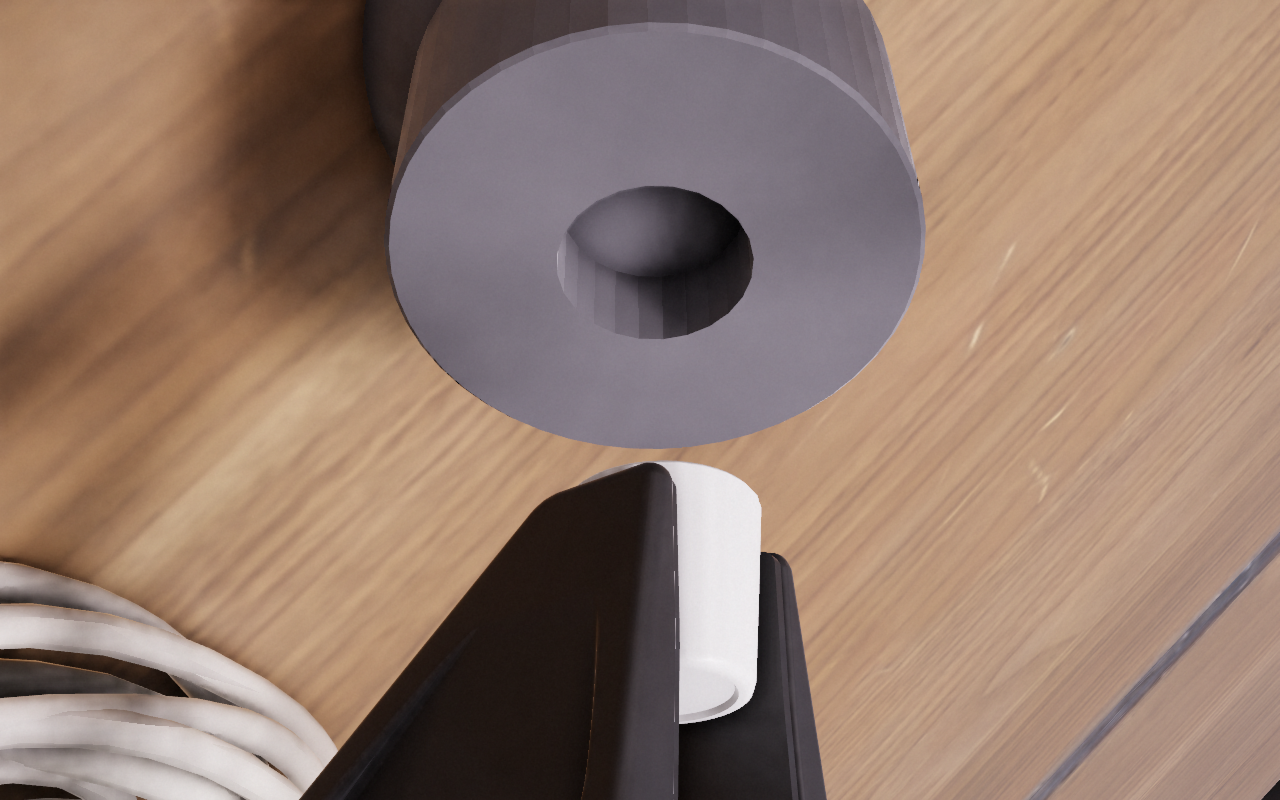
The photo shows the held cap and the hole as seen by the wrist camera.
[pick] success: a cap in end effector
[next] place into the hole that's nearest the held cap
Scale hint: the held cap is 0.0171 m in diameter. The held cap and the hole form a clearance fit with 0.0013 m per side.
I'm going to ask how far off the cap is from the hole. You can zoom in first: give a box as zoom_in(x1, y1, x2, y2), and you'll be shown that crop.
zoom_in(310, 110, 960, 760)
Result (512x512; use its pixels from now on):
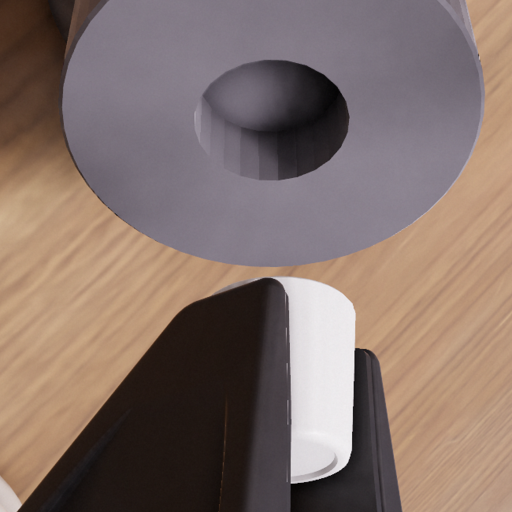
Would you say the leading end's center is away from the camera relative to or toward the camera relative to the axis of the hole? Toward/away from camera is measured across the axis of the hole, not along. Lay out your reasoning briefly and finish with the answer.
Leading end at [276, 313], hole at [271, 122]
Gap along the axis ≈ 31.0 mm
Pushed straight in, it lands at [272, 132]
Its miss has a component of 9.7 px away from the camera
Scale that way ≈ 6.04 px/mm
Offset = 9.7 / 6.04 = 1.6 mm
=> Away
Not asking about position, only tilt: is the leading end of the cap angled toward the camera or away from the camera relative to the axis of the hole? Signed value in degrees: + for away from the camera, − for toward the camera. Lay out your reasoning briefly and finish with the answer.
Leading end at [276, 313]
10 mm back along its center line: [278, 396]
If it were straight, that would be at [278, 385]
The difference has a component of 13.4 px away from the camera
At about 5.92 px/mm, that's 13.4 / 5.92 = 2.3 mm
Its back end leans asin(2.3 / 10) = 13° that way, so its leading end points toward the camera
=> -13
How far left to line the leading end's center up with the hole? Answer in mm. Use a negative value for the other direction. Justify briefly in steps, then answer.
Leading end at [276, 313], hole at [271, 122]
Gap along the axis ≈ 31.0 mm
Pushed straight in, it lands at [272, 132]
Its miss has a component of 0.6 px right
Scale that way ≈ 7.79 px/mm
Offset = 0.6 / 7.79 = 0.1 mm
=> 0.1
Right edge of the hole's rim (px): [349, 121]
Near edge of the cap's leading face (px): [275, 273]
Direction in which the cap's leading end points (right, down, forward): [-0.01, -0.84, 0.54]
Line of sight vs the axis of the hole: 39 degrees
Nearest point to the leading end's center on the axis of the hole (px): [275, 303]
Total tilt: 13 degrees
